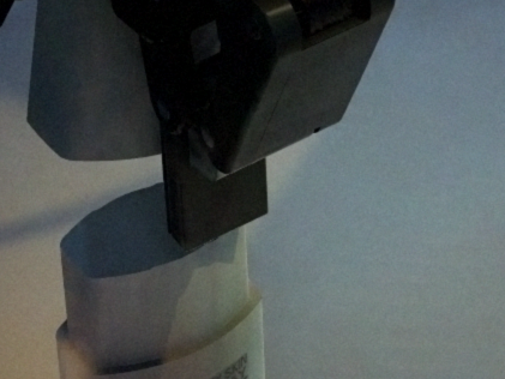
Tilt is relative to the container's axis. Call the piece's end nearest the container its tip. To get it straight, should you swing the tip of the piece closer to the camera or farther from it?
farther
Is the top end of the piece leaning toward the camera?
No
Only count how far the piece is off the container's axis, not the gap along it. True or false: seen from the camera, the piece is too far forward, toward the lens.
False
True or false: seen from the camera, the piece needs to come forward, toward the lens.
True
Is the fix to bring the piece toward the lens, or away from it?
Toward the lens, 4.6 mm.
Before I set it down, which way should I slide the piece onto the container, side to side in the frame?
Right
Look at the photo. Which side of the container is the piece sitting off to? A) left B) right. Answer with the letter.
A
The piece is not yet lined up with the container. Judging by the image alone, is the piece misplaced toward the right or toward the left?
Toward the left
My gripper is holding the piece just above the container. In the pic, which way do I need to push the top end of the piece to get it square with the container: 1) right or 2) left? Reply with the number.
2
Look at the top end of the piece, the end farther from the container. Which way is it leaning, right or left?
Right
